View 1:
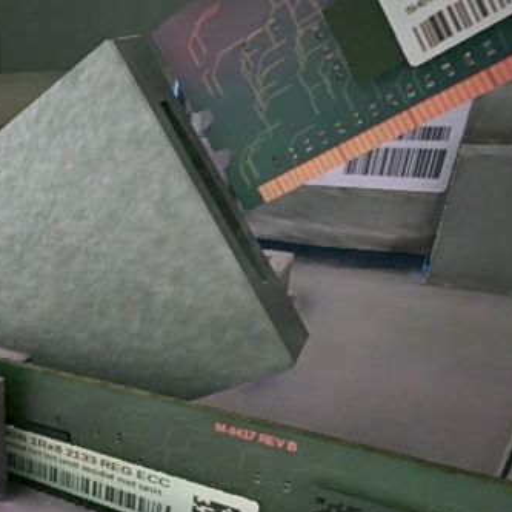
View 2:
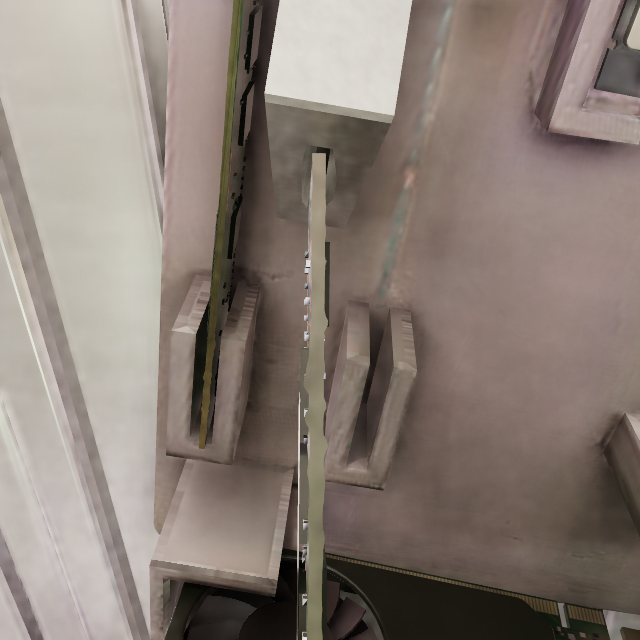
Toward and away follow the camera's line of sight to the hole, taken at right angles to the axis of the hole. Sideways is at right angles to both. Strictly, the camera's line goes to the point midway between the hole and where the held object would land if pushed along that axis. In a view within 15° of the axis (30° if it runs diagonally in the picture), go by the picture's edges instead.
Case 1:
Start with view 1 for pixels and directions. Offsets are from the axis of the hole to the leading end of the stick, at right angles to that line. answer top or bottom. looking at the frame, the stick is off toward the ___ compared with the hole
top
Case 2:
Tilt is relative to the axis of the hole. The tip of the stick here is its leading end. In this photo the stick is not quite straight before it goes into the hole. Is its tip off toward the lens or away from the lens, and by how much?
Toward the lens, 9°
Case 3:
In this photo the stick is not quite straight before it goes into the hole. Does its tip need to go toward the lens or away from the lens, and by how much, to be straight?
Away from the lens, 9°
